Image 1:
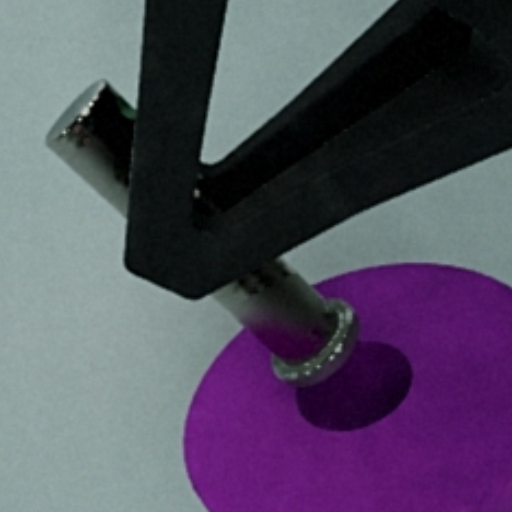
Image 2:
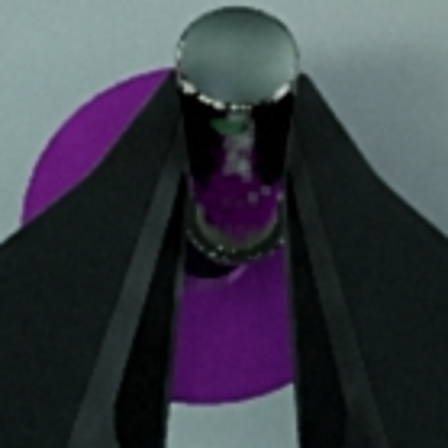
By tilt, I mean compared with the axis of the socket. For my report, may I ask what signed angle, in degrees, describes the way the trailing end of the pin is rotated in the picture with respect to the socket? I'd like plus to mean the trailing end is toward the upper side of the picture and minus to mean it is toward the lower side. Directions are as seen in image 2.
+17.4°
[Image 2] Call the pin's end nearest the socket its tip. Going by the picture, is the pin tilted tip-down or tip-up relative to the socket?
tip-down
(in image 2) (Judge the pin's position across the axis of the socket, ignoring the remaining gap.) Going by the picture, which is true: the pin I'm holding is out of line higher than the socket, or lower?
higher
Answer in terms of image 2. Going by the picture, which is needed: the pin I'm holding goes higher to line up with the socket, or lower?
lower
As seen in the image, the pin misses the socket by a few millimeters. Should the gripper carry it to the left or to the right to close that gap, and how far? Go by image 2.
To the left, 8 mm
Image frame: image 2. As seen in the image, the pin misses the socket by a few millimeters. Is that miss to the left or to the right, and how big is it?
To the right, 8 mm
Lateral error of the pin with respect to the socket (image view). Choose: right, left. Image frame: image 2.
Right
